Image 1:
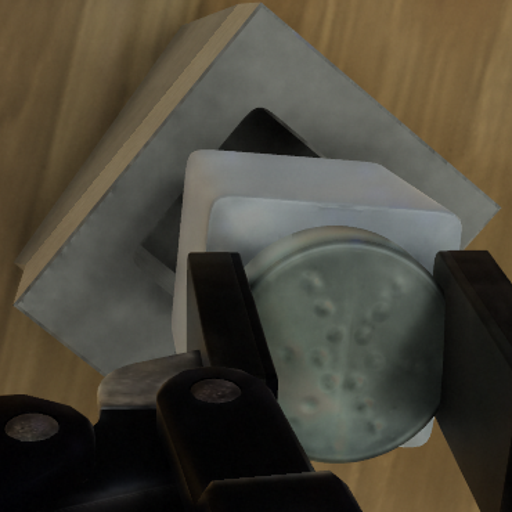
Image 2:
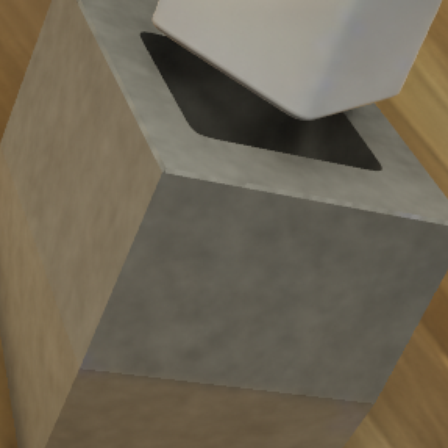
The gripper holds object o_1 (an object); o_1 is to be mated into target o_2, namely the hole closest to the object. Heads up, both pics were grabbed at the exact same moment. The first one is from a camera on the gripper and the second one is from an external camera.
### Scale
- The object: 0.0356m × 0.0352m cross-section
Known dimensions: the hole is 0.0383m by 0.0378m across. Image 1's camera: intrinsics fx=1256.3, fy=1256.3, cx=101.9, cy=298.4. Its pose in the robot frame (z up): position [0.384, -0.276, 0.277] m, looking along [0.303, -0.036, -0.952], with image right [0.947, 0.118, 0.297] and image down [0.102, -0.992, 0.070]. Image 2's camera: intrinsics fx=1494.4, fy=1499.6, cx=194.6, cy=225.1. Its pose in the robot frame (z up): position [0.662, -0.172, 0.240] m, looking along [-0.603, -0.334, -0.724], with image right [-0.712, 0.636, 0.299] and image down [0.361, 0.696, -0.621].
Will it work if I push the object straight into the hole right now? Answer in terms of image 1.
No. Roll the object 35° clockwise, as seen from its tail end. Then push it straight in.
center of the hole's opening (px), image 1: (270, 245)
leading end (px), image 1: (276, 251)
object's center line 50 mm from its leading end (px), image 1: (323, 324)
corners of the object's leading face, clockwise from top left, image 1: (187, 146), (387, 162), (361, 351), (169, 337)
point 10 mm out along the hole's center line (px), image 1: (277, 255)
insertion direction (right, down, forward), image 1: [0.00, -0.22, 0.98]
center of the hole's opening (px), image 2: (258, 99)
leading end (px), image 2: (275, 64)
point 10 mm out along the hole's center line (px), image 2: (280, 51)
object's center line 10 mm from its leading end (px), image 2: (296, 13)
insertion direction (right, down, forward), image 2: [-0.36, 0.81, 0.45]
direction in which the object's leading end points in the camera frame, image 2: [-0.34, 0.83, 0.45]
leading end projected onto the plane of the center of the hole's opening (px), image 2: (259, 100)
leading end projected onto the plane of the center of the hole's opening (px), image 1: (270, 243)
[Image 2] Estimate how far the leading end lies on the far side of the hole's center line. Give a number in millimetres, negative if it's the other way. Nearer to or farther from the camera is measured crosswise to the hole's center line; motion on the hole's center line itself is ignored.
-0.2
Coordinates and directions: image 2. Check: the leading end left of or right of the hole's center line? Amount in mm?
right, 0.2 mm
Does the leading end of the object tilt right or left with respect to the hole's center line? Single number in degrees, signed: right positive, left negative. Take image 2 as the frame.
1
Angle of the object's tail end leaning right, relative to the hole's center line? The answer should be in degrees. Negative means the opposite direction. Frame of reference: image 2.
-1
